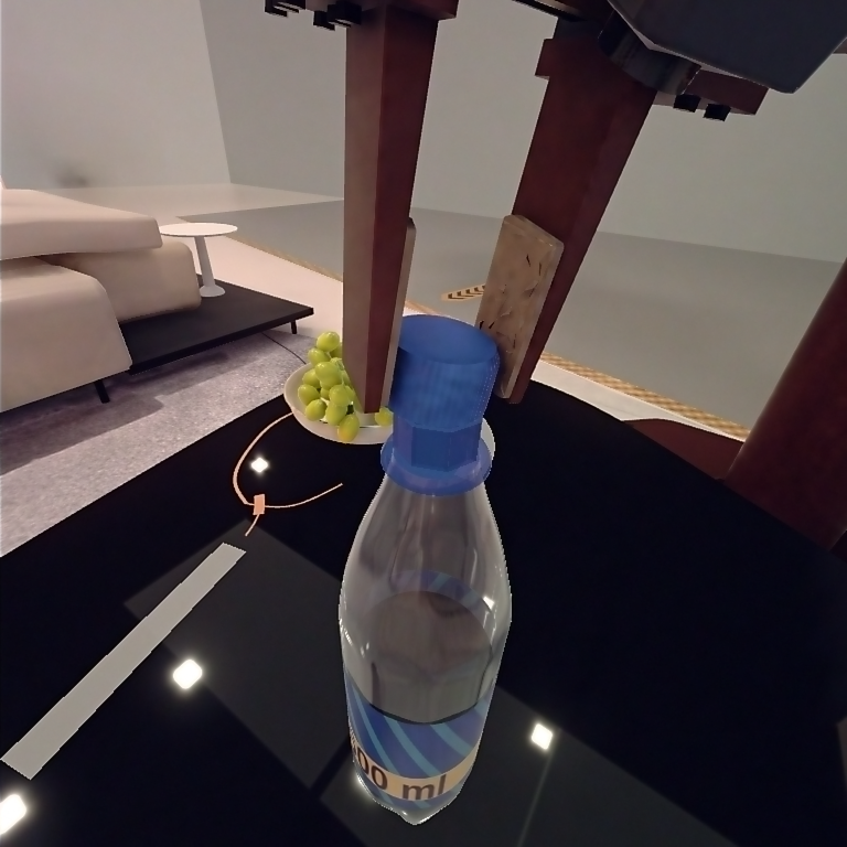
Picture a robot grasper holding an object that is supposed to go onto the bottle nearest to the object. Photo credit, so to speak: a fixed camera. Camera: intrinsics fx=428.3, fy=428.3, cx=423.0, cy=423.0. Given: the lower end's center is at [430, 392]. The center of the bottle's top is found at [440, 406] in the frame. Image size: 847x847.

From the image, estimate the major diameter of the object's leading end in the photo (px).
115 px
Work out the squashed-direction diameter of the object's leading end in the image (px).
59 px
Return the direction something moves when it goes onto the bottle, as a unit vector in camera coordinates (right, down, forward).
[-0.05, 0.84, 0.54]
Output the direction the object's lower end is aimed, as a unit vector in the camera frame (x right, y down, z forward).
[-0.17, 0.80, 0.58]
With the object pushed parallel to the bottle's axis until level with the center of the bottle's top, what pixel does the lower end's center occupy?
[429, 404]
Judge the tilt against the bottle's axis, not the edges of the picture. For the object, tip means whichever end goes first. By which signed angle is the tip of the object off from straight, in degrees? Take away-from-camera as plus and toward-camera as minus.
+3°
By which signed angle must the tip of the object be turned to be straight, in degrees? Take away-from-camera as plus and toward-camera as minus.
-3°
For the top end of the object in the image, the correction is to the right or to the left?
left
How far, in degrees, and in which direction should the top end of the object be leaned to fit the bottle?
7° to the left
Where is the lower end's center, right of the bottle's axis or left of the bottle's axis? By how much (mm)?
Left, 2.8 mm
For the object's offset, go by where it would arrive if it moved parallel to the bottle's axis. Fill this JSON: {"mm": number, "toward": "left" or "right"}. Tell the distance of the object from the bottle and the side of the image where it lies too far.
{"mm": 2.8, "toward": "left"}
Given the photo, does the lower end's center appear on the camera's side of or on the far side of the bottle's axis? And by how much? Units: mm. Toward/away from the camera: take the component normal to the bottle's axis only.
Far side, 0.9 mm
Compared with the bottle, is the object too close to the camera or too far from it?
Too far
